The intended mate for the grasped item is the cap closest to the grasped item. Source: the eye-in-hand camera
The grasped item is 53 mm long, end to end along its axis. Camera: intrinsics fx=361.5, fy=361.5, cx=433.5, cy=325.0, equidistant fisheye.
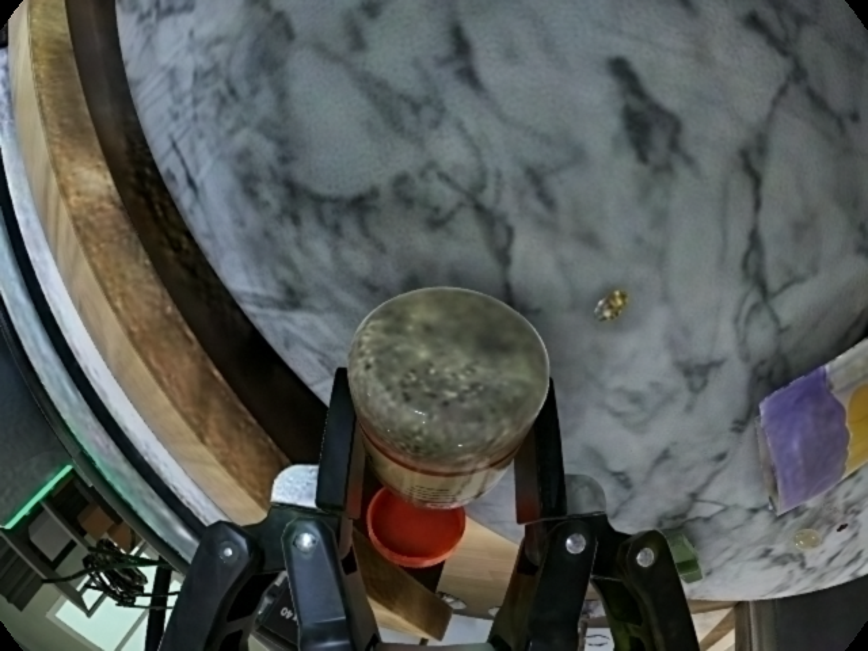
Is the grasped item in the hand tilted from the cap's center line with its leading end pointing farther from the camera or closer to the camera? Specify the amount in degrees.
11.9° farther
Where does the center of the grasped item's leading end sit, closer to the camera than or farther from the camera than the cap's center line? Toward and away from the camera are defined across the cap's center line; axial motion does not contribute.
closer
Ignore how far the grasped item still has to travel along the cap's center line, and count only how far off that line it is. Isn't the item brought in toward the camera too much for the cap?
Yes
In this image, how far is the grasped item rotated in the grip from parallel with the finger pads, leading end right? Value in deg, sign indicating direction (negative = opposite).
-0.9
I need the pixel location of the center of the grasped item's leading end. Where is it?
(436, 453)
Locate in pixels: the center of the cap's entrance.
(416, 516)
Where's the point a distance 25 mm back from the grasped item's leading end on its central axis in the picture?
(442, 413)
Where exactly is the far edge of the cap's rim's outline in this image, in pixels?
(420, 479)
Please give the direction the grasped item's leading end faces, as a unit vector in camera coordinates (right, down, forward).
[-0.06, 0.71, 0.70]
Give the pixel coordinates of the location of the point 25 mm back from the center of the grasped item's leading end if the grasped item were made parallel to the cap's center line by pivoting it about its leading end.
(442, 399)
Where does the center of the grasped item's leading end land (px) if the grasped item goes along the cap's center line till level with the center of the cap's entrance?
(428, 521)
